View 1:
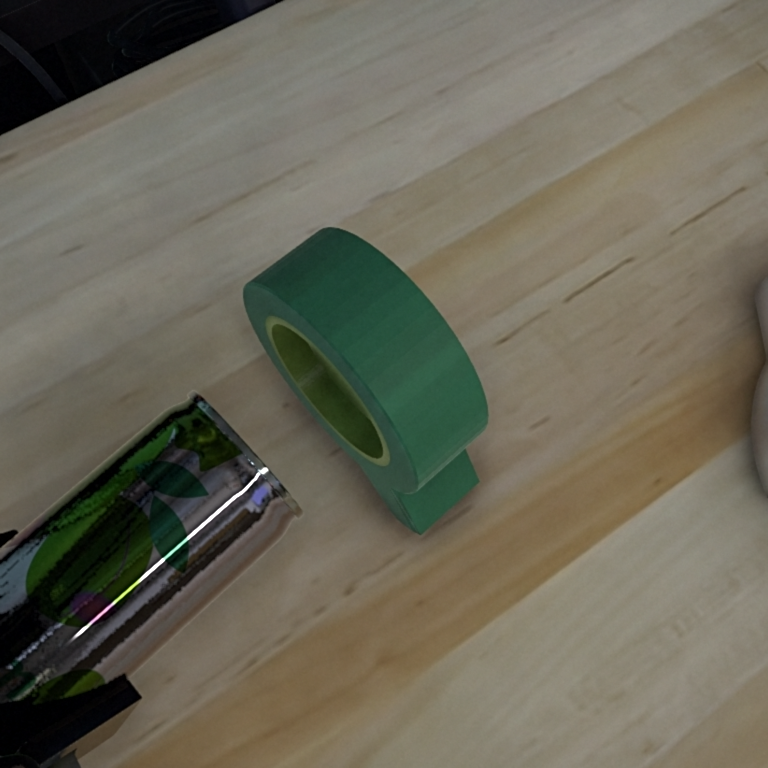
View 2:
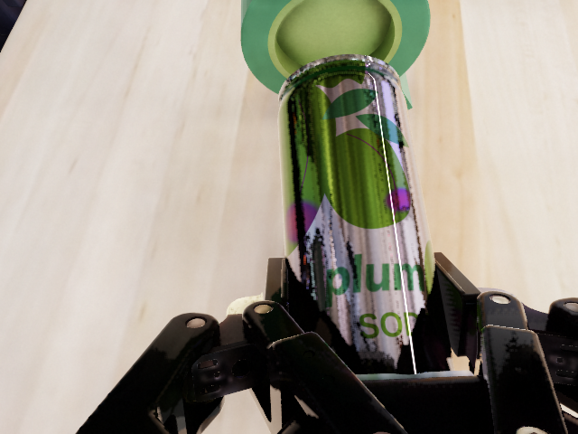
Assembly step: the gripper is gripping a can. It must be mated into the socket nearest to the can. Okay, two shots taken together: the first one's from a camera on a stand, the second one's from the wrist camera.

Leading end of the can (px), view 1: (249, 452)
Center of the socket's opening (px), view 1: (326, 392)
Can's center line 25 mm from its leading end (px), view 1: (186, 507)
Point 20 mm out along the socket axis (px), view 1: (277, 432)
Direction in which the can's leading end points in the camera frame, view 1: [0.73, -0.65, 0.21]
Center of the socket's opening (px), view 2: (334, 43)
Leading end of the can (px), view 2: (338, 96)
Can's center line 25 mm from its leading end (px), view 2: (344, 147)
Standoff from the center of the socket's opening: 31 mm
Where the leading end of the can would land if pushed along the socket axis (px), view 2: (332, 43)
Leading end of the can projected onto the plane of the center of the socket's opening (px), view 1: (324, 391)

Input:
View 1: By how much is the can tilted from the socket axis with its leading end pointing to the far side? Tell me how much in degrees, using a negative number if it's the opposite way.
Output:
-4

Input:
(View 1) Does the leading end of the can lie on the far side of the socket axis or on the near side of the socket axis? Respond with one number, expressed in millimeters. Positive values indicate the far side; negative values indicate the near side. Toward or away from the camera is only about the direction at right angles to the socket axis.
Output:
0

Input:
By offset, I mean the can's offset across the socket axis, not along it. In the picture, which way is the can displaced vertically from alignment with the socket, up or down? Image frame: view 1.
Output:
Up

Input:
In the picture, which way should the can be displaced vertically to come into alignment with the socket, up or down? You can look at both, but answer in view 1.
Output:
Down

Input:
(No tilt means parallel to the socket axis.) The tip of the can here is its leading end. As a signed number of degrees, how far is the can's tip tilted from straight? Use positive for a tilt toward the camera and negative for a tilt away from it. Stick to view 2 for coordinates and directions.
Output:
+5°

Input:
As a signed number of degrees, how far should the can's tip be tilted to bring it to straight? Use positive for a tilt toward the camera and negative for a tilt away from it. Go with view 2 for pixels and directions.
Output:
-5°

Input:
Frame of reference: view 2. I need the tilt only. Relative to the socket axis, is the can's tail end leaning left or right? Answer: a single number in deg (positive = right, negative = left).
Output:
0
